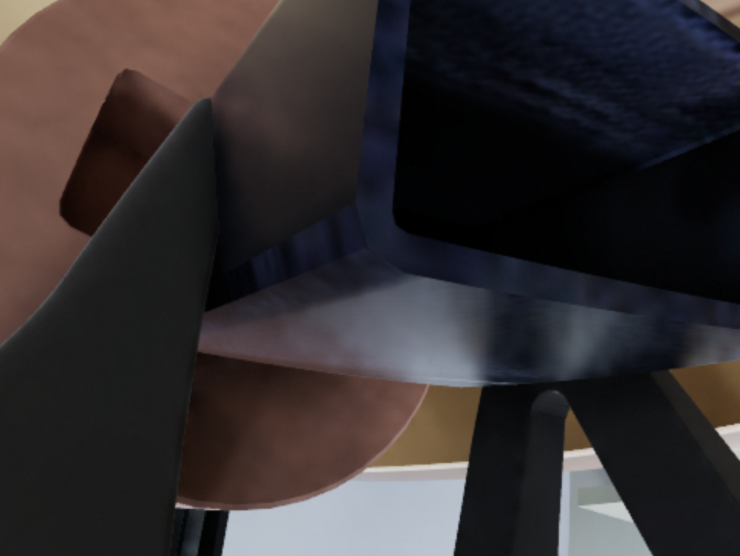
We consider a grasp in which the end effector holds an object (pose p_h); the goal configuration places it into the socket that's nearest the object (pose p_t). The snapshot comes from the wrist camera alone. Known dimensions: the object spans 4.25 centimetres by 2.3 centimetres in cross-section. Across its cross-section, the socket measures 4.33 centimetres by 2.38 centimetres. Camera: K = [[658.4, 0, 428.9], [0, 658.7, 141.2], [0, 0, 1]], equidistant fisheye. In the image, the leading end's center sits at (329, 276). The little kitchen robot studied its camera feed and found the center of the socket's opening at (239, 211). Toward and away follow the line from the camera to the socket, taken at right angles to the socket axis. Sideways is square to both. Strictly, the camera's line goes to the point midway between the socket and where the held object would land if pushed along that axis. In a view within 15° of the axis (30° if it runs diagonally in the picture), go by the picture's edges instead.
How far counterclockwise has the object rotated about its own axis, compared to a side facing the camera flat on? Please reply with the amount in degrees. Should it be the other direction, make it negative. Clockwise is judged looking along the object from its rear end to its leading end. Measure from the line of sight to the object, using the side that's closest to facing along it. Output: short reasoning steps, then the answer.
Across its leading end, its midline runs from (320, 372) to (339, 186)
Square to the camera, that would run from (364, 365) to (296, 186)
So it's rolled about 29° clockwise
Final answer: -29

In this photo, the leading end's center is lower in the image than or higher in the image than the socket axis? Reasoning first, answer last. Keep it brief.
Leading end at (329, 276), socket at (239, 211)
Gap along the axis ≈ 8.5 mm
Pushed straight in, it lands at (292, 295)
Its miss has a component of 99.4 px down in the image
Scale that way ≈ 7.82 px/mm
Offset = 99.4 / 7.82 = 12.7 mm
Final answer: lower

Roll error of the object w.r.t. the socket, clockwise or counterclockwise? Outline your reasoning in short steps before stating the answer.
Across its leading end, its midline runs from (320, 372) to (339, 186)
Matched to the socket, that would run from (306, 369) to (352, 191)
So it's rolled about 9° counterclockwise
Final answer: counterclockwise

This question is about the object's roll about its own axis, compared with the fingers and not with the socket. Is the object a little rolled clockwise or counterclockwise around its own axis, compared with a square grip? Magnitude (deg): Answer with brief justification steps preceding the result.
Across its leading end, its midline runs from (320, 372) to (339, 186)
Square in the fingers, that would run from (306, 369) to (351, 190)
So it's rolled about 9° counterclockwise
Final answer: 9 deg counterclockwise

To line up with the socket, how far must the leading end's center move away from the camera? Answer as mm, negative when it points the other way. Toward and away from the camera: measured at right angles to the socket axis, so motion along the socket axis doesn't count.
-0.1

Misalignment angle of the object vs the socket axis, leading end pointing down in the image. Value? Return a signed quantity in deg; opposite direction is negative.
-1

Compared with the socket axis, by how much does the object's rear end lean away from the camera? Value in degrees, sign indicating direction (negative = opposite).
-14
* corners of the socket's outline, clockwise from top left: (122, 62), (379, 204), (360, 351), (52, 217)
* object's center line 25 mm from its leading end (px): (448, 232)
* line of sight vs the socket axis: 36 deg
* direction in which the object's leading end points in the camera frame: [-0.54, 0.32, 0.78]
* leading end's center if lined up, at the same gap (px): (271, 186)
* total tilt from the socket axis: 14 deg
